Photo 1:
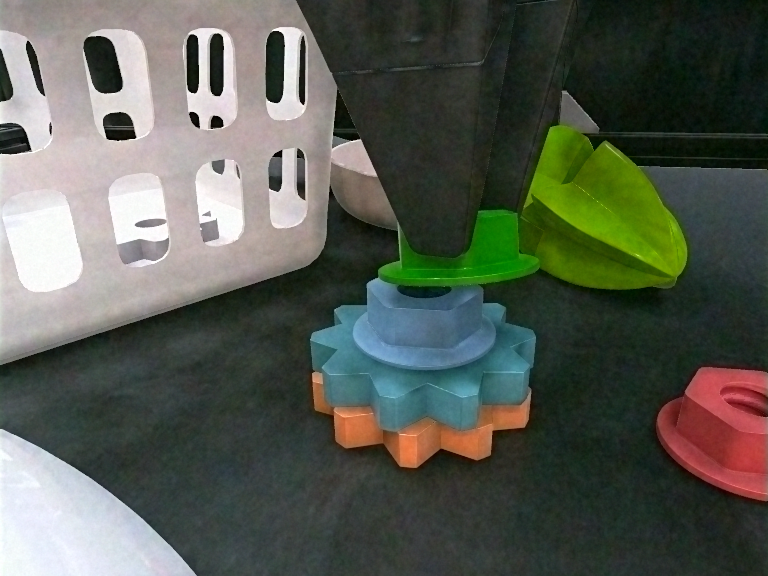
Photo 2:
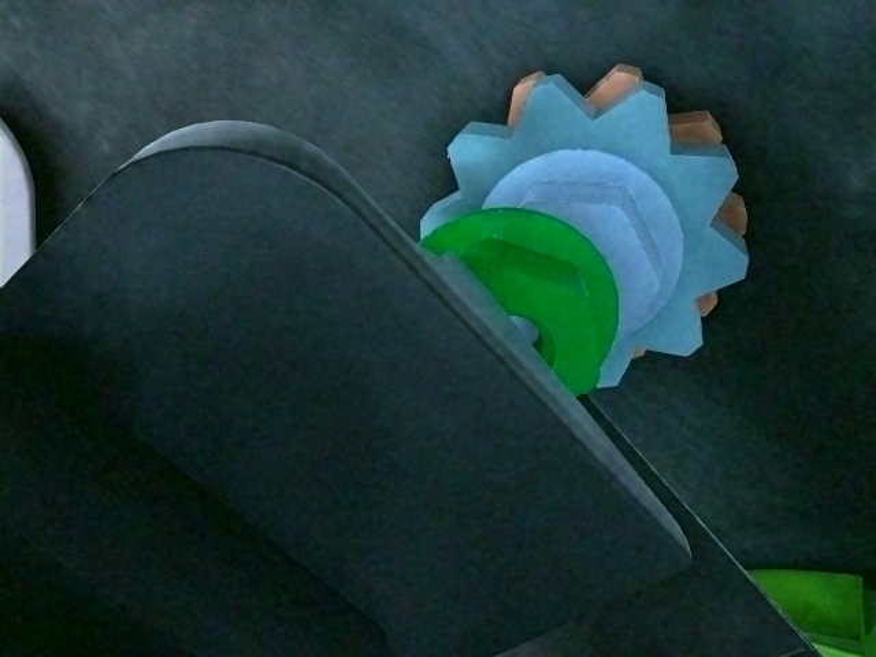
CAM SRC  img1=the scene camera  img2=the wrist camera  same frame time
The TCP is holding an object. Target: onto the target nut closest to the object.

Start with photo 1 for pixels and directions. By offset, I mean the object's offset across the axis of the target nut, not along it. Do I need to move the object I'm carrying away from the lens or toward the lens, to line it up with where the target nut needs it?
I need to move it away from the lens.

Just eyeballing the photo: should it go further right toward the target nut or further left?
It should go further left.

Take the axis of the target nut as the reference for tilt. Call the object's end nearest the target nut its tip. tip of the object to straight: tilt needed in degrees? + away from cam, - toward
+13°

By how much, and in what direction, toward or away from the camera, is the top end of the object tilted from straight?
13° away from the camera

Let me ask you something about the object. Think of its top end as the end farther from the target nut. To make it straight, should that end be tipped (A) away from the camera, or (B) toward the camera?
B

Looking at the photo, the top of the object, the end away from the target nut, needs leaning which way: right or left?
right

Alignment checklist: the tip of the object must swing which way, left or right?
left
